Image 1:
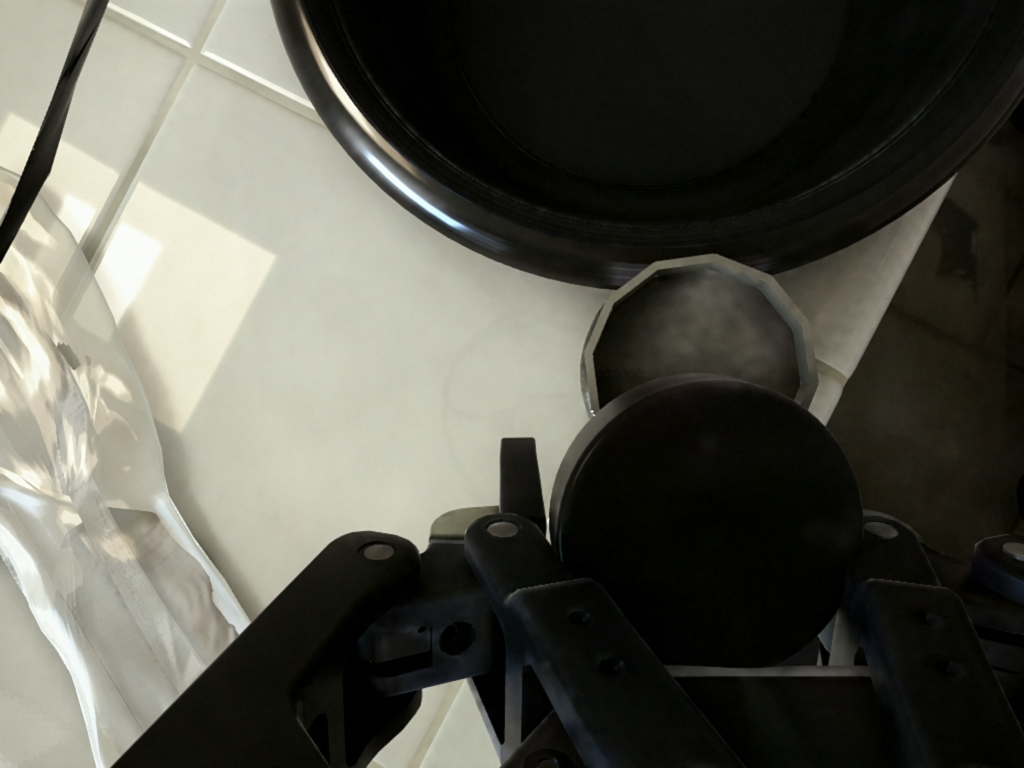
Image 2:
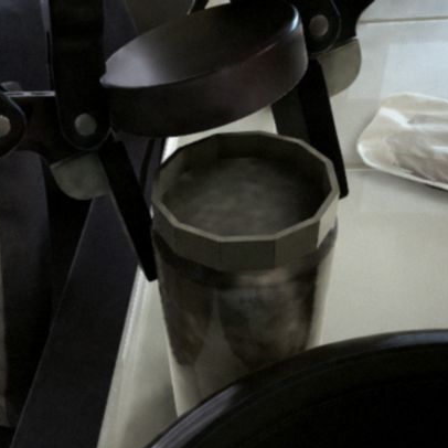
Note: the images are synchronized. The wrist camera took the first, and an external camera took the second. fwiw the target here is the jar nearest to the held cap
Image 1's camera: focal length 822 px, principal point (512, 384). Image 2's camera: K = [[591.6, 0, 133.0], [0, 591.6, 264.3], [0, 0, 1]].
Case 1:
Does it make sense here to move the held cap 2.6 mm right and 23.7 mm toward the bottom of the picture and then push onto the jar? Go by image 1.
Not yet. That move goes the wrong way. Tilt the held cap's tail end 9.2° left and 10.0° toward the top of the picture, pivoting on its leading end. Shift the held cap 2.6 mm right and 23.7 mm toward the top of the picture. Then slide it straight on.
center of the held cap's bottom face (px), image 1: (692, 516)
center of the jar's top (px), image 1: (699, 367)
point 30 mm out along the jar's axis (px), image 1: (727, 351)
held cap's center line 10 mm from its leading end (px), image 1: (711, 535)
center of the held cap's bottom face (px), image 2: (206, 87)
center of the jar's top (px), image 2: (242, 180)
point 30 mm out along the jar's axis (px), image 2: (242, 40)
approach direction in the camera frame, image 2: [0.12, 0.71, 0.69]
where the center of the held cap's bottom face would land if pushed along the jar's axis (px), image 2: (208, 124)
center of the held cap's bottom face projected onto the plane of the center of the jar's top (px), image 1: (685, 509)
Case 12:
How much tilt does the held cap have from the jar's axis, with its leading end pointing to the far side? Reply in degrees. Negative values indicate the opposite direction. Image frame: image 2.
-5.5
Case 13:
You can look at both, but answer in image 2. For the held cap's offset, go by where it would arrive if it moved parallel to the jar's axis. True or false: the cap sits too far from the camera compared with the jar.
True
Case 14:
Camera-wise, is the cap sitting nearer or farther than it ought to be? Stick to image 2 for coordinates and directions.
farther
